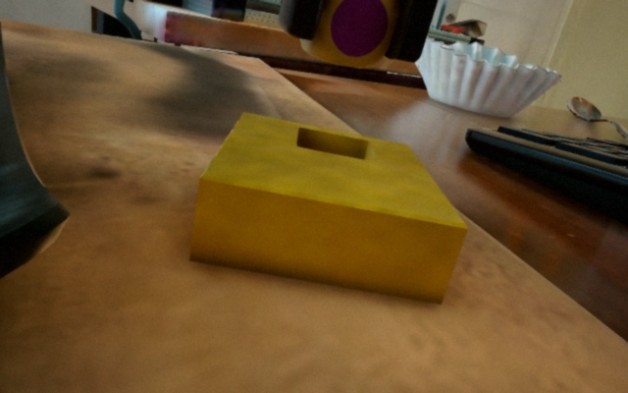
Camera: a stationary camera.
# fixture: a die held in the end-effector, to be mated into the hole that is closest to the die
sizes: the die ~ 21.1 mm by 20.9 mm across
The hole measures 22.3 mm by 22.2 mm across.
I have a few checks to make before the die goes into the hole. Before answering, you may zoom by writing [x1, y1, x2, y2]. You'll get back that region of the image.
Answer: [170, 0, 440, 270]
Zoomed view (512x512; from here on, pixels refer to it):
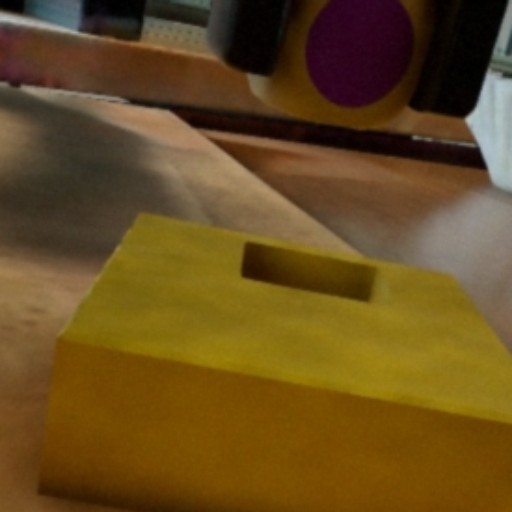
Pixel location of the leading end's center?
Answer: (318, 107)
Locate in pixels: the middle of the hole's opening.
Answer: (315, 272)
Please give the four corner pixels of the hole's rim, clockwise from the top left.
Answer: (244, 240), (379, 267), (397, 308), (240, 277)
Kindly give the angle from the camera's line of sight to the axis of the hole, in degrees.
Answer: 76°
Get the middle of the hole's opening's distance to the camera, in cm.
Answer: 13.5 cm
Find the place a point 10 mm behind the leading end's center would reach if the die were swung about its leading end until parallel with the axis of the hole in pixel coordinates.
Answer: (333, 35)
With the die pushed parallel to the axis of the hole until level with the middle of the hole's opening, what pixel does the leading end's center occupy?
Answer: (286, 256)
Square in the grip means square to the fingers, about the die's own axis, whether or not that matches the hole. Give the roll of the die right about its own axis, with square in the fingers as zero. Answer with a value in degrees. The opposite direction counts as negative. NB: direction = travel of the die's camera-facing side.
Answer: 6
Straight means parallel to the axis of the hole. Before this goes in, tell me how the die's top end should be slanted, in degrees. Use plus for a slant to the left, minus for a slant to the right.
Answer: +2°
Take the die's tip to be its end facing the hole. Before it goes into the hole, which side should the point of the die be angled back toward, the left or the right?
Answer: It should be angled back toward the right.
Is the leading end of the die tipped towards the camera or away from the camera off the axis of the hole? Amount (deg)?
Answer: Away, 8°
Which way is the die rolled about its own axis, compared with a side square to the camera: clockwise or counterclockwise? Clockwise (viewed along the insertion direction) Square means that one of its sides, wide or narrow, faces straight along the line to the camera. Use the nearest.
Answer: Counterclockwise
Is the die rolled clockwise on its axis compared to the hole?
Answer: No
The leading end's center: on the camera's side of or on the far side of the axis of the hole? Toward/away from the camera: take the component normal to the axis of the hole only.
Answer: Far side
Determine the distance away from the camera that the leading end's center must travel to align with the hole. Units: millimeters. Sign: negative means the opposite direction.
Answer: -5.7
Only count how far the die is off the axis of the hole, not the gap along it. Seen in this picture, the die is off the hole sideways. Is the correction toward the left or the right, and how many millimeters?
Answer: Toward the right, 4.8 mm
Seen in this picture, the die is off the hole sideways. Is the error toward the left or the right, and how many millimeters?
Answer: Toward the left, 4.8 mm
